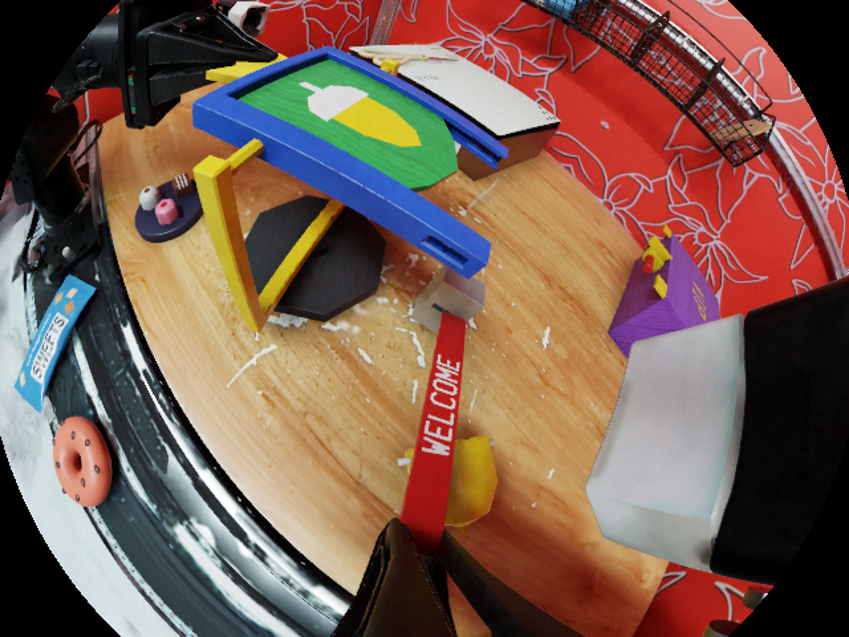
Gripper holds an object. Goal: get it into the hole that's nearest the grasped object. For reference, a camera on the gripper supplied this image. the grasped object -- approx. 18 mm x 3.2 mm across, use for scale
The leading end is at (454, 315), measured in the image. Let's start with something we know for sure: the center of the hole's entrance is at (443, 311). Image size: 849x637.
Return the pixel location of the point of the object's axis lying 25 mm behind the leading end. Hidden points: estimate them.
(451, 338)
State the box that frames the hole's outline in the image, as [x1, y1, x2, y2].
[431, 302, 455, 319]
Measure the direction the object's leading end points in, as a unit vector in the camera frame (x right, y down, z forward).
[0.15, -0.58, 0.80]
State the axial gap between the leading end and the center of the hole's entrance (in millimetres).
3.7
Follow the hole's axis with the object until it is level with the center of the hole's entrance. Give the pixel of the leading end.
(454, 311)
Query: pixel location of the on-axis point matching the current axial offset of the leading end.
(442, 314)
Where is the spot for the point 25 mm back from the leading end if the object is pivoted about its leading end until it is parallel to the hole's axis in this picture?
(449, 341)
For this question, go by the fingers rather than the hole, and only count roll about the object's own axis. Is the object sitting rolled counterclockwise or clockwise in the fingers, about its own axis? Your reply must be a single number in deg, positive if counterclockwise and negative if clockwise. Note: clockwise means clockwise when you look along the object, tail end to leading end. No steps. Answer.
5
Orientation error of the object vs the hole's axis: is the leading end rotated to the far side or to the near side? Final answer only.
Far side
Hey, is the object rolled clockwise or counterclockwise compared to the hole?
Counterclockwise
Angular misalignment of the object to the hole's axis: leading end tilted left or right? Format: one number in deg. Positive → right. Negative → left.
-1
